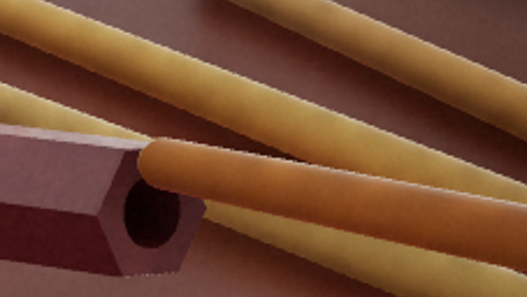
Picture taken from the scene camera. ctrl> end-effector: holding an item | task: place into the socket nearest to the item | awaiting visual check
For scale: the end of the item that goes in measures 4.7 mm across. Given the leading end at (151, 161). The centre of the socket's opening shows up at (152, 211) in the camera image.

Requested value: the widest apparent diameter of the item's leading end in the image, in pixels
50 px
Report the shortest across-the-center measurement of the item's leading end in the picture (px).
39 px
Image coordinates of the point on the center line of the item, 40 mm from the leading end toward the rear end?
(468, 226)
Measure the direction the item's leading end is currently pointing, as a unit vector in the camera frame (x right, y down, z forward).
[-0.56, -0.11, 0.82]
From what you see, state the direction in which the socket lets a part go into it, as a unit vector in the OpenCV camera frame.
[-0.61, -0.07, 0.79]
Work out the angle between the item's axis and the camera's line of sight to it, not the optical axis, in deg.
39°
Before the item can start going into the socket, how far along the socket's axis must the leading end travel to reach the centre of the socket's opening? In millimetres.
2.1 mm
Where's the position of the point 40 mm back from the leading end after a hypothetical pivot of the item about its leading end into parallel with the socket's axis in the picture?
(492, 203)
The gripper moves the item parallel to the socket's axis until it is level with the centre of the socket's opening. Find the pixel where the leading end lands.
(134, 158)
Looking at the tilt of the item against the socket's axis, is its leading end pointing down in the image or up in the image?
up
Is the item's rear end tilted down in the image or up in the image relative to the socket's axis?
down
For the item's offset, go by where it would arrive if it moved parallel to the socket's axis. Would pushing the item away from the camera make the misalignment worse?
No
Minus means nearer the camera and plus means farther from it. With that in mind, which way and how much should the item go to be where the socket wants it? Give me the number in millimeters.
+2.7 mm
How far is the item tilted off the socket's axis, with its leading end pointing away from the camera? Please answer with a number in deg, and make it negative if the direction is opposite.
+3
